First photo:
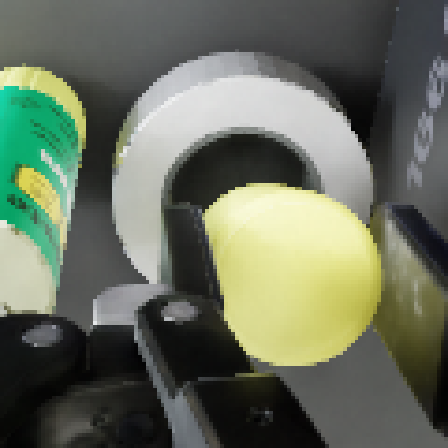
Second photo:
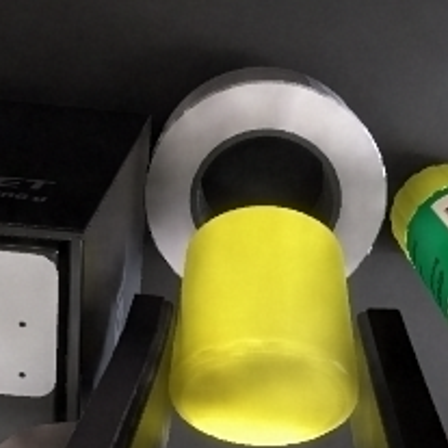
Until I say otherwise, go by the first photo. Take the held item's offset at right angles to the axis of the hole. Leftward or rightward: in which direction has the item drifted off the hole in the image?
Rightward
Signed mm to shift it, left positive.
2.0 mm
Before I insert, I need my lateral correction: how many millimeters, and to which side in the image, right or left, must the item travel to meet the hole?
2.0 mm, left
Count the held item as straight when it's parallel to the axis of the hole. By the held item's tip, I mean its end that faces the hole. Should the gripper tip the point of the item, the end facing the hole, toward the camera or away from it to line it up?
Toward the camera
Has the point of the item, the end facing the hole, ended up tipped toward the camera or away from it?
Away from it
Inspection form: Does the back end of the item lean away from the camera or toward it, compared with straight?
The back end leans 19.9° toward the camera.
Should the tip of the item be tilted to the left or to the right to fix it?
The tip should be tilted to the right.
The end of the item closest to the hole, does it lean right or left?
It leans left.
